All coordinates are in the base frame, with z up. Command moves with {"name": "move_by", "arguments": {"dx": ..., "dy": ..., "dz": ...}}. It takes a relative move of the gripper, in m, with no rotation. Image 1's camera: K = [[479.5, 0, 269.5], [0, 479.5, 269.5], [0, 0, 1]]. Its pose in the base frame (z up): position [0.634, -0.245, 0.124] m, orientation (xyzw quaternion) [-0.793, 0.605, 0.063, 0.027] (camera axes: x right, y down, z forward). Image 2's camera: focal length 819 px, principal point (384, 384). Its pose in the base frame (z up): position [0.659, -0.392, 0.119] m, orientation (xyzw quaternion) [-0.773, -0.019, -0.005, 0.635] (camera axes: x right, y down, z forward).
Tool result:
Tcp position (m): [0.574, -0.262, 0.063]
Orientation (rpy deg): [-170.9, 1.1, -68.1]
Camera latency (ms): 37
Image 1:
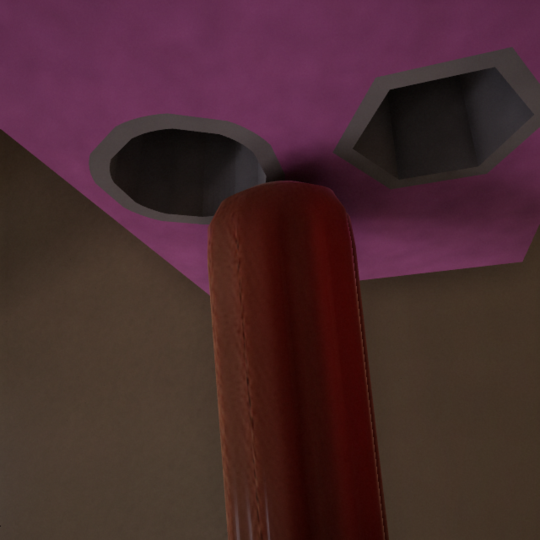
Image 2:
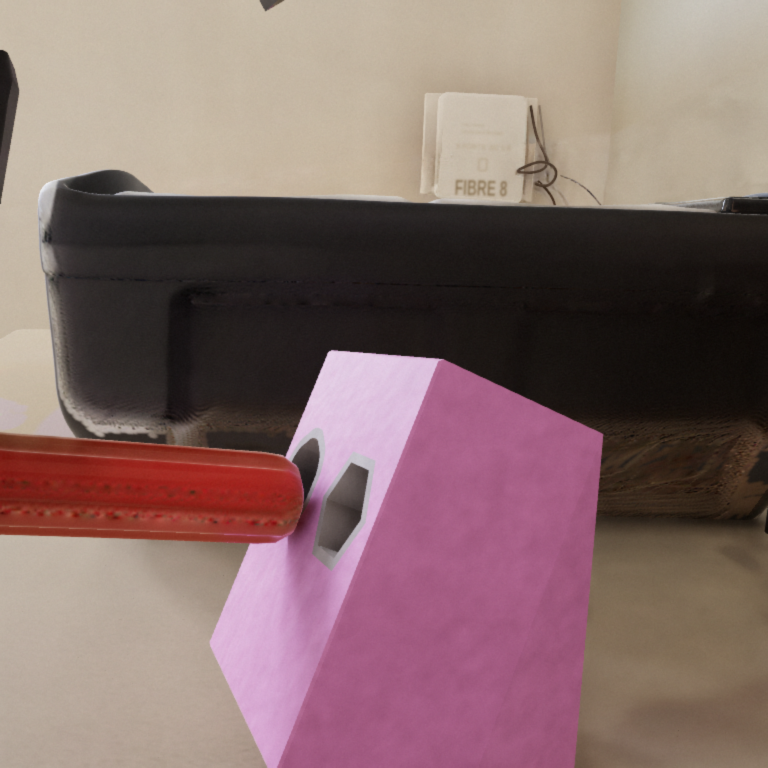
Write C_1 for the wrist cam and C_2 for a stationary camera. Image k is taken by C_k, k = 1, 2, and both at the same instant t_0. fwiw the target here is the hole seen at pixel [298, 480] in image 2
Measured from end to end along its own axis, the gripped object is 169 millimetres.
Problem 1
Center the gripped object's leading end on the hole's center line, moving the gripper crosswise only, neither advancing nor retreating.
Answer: {"name": "move_by", "arguments": {"dx": -0.003, "dy": 0.010, "dz": 0.001}}
